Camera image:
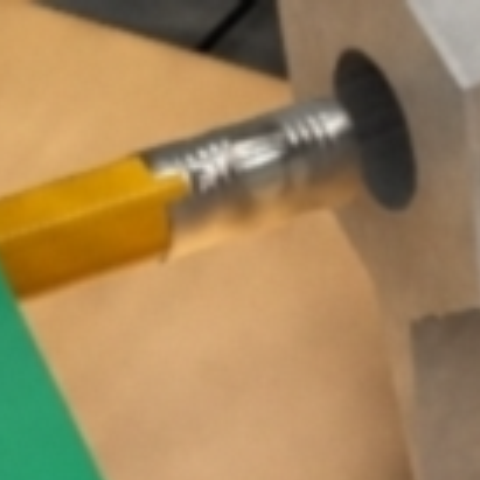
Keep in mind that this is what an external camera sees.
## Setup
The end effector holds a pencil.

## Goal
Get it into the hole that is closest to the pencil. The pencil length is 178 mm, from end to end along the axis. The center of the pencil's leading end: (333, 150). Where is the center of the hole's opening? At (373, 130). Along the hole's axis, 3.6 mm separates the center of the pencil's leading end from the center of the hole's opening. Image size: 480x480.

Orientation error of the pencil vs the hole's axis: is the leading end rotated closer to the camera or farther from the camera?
farther
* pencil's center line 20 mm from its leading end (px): (83, 231)
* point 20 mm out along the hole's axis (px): (124, 237)
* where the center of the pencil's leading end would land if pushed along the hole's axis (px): (377, 131)
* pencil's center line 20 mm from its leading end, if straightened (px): (81, 258)
